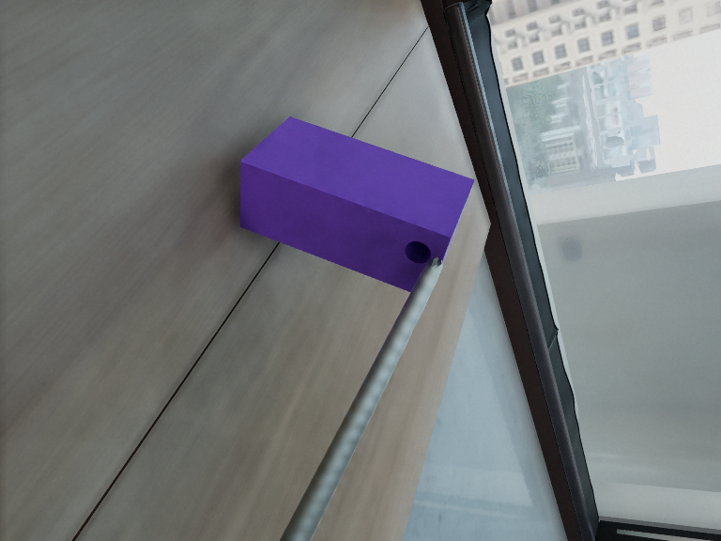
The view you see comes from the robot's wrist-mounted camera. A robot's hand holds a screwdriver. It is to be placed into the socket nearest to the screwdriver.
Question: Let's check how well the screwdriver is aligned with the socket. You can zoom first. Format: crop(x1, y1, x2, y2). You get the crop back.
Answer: crop(380, 180, 500, 300)
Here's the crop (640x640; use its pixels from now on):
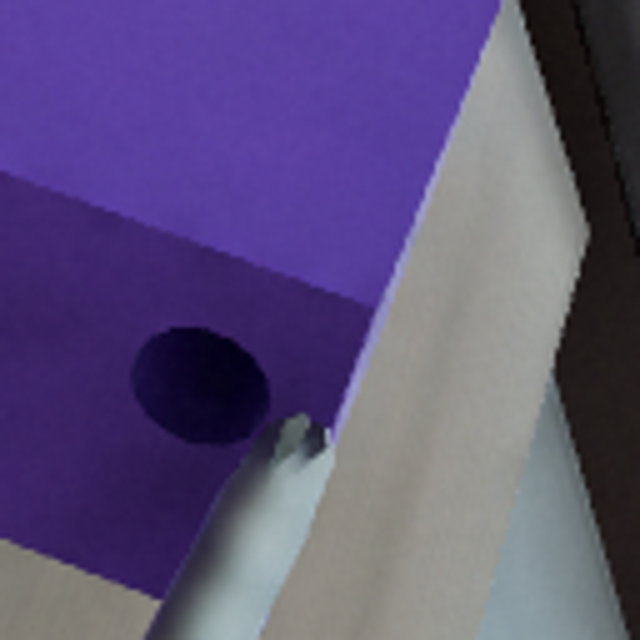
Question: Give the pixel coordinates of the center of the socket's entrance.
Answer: (200, 387)
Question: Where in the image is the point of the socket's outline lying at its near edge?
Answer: (222, 333)
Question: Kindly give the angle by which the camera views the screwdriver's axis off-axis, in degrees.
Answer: 42°
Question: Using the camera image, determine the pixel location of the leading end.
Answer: (308, 424)
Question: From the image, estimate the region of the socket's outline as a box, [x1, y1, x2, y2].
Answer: [131, 327, 269, 446]
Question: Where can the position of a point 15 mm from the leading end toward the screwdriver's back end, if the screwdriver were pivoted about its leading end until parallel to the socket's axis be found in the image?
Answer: (236, 597)
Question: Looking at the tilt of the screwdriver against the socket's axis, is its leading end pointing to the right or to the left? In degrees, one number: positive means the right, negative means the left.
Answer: 3
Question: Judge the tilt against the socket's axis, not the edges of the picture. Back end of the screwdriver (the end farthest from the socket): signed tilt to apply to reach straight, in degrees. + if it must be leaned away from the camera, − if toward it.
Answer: -2°
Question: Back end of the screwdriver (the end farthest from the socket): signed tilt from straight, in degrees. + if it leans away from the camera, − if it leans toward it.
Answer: 2°
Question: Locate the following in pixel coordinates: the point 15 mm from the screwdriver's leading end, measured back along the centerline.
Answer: (218, 599)
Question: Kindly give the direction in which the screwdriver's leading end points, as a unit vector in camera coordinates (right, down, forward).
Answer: [0.41, -0.61, 0.68]
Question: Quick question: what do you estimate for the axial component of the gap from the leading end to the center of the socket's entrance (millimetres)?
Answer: 3.4 mm
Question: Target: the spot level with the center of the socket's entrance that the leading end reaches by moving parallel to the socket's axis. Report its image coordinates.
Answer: (323, 388)
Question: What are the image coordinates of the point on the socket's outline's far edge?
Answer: (178, 438)
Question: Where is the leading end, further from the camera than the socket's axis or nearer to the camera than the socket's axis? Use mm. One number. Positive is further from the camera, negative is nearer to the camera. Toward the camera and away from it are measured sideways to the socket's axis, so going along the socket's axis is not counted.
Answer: -3.5
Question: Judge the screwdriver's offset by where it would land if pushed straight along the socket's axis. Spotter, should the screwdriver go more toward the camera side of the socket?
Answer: No
